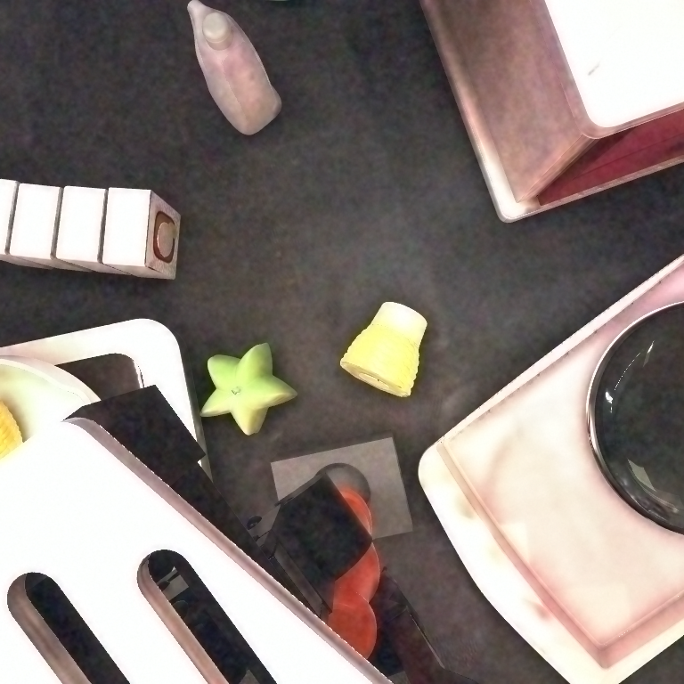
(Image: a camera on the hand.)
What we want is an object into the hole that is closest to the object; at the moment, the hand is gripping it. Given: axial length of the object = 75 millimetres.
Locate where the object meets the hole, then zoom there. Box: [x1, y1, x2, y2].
[190, 380, 440, 630]
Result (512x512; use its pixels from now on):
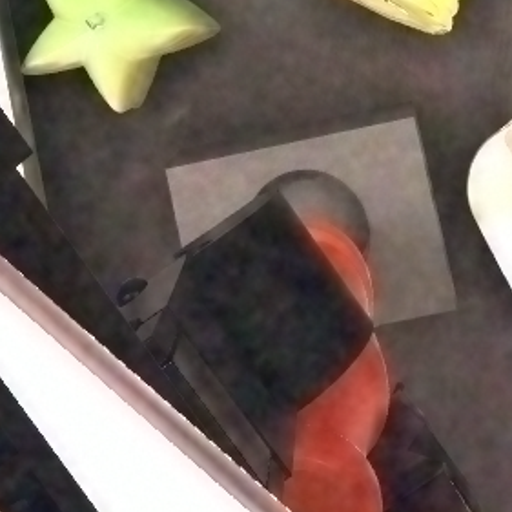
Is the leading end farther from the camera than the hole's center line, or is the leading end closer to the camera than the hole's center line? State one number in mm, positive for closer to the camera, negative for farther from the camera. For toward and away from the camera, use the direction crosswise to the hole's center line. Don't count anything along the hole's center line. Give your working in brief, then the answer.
Leading end at (300, 287), hole at (307, 235)
Gap along the axis ≈ 35.0 mm
Pushed straight in, it lands at (309, 237)
Its miss has a component of 1.0 px farther from the camera
Scale that way ≈ 4.17 px/mm
Offset = 1.0 / 4.17 = 0.2 mm
=> -0.2
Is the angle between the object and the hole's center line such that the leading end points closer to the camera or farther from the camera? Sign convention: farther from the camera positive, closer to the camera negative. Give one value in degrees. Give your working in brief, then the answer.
Leading end at (300, 287)
50 mm back along its center line: (299, 421)
If it were straight, that would be at (279, 398)
The difference has a component of 18.8 px farther from the camera
At about 6.57 px/mm, that's 18.8 / 6.57 = 2.9 mm
Its tail end leans asin(2.9 / 50) = 3° that way, so its leading end points closer to the camera
=> -3
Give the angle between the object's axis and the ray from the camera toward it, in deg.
23°
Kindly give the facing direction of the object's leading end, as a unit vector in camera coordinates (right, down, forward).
[-0.01, -0.04, 1.00]
